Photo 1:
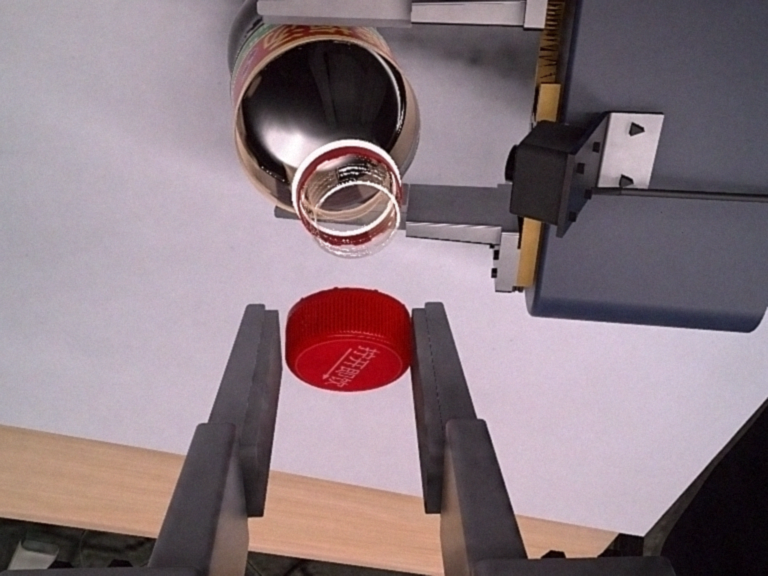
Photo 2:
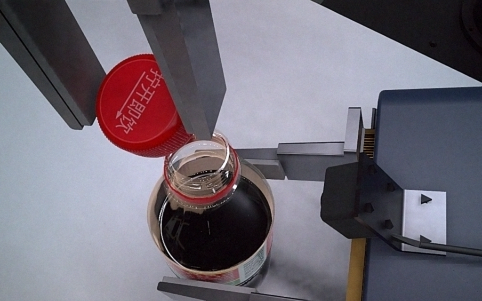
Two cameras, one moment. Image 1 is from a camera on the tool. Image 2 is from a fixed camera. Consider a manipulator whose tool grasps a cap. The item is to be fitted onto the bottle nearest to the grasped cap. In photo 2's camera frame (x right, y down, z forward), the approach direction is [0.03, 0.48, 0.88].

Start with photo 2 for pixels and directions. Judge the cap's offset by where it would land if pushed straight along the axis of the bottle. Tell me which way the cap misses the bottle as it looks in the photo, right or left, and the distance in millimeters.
Left, 9.6 millimeters
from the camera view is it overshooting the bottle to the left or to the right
to the left
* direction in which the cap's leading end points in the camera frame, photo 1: [-0.02, -0.83, 0.56]
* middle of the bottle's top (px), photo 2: (197, 151)
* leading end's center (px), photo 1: (349, 320)
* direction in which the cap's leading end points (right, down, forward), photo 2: [0.25, 0.16, 0.96]
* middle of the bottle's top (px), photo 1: (356, 220)
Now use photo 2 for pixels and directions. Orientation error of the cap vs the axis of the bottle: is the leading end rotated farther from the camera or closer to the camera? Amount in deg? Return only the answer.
farther, 15°
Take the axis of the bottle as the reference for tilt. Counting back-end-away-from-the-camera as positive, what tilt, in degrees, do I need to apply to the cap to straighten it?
15 degrees
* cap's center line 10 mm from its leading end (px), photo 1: (348, 356)
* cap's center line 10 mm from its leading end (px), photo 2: (142, 102)
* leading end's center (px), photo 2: (156, 111)
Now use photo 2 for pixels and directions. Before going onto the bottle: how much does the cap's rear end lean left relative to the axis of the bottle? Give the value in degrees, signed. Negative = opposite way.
17
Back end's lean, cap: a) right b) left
b
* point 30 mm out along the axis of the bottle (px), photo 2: (187, 108)
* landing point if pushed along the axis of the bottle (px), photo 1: (329, 242)
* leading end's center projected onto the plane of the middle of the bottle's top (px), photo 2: (174, 163)
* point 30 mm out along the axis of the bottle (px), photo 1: (375, 282)
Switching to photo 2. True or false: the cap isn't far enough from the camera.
True
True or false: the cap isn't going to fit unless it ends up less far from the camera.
False
